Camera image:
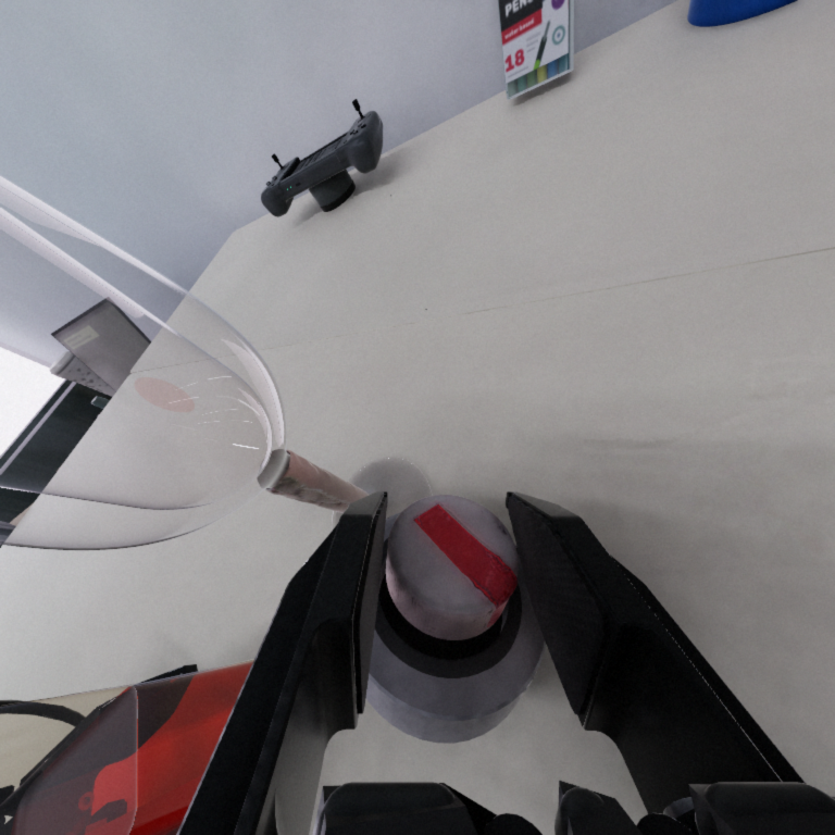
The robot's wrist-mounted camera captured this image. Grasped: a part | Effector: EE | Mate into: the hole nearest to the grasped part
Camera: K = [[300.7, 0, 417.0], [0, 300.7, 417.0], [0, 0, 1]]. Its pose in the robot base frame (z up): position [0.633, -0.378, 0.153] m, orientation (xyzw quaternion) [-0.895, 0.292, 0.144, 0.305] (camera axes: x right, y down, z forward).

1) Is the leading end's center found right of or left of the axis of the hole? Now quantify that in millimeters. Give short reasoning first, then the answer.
Leading end at [446, 569], hole at [443, 582]
Gap along the axis ≈ 4.6 mm
Pushed straight in, it lands at [444, 577]
Its miss has a component of 0.7 px right
Scale that way ≈ 3.11 px/mm
Offset = 0.7 / 3.11 = 0.2 mm
So: right, 0.2 mm

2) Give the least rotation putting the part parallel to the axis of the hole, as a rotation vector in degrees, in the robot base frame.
[-3, 1, 2]

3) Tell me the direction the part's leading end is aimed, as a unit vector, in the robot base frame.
[-0.61, -0.13, -0.78]

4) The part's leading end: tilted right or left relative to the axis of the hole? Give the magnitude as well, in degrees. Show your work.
Leading end at [446, 569]
10 mm back along its center line: [451, 551]
If it were straight, that would be at [450, 549]
The difference has a component of 1.1 px right
At about 3.34 px/mm, that's 1.1 / 3.34 = 0.3 mm
Its rear end leans asin(0.3 / 10) = 2° that way, so its leading end points left
So: left, 2 degrees

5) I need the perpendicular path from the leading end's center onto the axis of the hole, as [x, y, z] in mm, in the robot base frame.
[-0.9, -1.1, 1.0]

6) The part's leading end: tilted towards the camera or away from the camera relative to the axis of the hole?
away

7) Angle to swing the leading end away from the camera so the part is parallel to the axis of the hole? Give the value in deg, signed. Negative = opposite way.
-3

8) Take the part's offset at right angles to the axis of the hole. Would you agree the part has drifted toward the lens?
No

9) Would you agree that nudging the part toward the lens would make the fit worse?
No
